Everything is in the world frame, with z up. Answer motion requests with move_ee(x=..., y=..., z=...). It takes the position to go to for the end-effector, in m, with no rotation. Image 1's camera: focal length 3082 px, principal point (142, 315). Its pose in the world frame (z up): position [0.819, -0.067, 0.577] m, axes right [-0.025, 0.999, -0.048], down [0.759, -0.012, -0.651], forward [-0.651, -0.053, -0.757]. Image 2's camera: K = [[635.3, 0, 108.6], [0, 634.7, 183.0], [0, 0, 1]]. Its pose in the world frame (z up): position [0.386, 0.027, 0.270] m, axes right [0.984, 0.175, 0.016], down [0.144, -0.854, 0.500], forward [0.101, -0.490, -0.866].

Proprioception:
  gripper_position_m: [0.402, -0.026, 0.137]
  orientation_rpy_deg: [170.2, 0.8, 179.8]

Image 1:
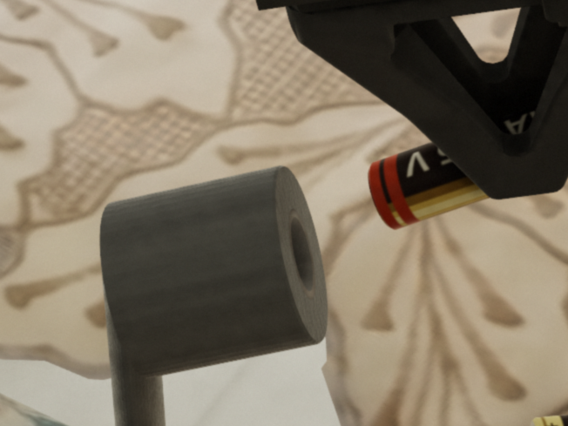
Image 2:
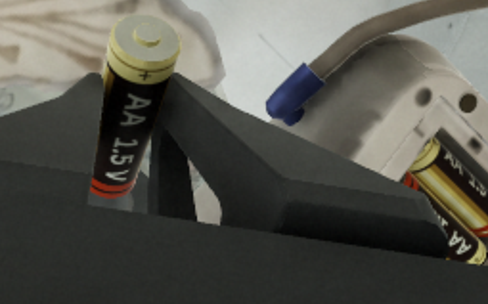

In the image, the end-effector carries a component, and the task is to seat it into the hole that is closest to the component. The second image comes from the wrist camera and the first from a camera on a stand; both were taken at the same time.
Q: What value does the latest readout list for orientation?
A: [170.2, 0.8, 179.8]
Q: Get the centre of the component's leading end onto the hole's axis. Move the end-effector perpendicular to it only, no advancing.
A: move_ee(x=0.403, y=-0.023, z=0.127)
